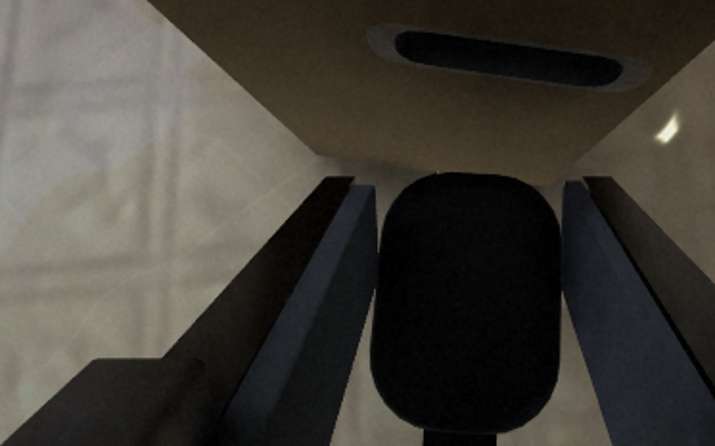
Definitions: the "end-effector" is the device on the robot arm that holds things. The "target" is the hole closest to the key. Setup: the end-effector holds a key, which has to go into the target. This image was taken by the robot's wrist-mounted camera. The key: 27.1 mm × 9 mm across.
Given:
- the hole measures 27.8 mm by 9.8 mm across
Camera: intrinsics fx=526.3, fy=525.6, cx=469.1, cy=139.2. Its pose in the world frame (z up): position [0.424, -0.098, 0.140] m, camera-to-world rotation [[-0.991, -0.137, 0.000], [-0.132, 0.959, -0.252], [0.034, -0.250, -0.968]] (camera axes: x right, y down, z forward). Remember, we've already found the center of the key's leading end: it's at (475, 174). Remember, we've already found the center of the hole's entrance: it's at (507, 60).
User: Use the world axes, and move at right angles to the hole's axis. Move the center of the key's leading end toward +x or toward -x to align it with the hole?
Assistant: -x
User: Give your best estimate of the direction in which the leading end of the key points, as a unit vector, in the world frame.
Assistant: [0.07, -1.00, 0.01]
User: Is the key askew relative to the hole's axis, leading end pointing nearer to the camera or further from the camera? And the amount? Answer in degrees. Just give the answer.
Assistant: 0.7° nearer
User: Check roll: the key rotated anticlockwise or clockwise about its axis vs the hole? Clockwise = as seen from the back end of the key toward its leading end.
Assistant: Anticlockwise
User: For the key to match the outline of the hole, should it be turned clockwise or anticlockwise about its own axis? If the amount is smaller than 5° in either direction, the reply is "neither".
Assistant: neither
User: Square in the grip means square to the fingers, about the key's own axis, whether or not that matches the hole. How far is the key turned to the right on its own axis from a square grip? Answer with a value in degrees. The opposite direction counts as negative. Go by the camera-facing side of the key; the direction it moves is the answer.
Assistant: -1.1
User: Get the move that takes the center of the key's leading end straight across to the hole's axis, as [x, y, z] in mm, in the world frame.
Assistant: [-1.6, 0.0, 20.1]
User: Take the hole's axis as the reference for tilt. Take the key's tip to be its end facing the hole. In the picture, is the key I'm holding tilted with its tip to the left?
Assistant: Yes
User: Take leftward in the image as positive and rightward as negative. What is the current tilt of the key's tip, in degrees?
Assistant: 4.0°
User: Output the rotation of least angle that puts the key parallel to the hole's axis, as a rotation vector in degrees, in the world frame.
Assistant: [1, 0, -4]
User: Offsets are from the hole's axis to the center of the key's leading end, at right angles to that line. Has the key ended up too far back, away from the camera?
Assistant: Yes
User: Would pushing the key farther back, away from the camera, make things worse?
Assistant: Yes
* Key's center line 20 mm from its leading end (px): (467, 309)
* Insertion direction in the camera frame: [0.13, -0.96, 0.25]
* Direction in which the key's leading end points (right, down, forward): [0.06, -0.97, 0.24]
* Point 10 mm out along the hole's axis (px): (497, 138)
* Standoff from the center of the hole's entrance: 0.0107 m
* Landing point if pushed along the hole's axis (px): (484, 109)
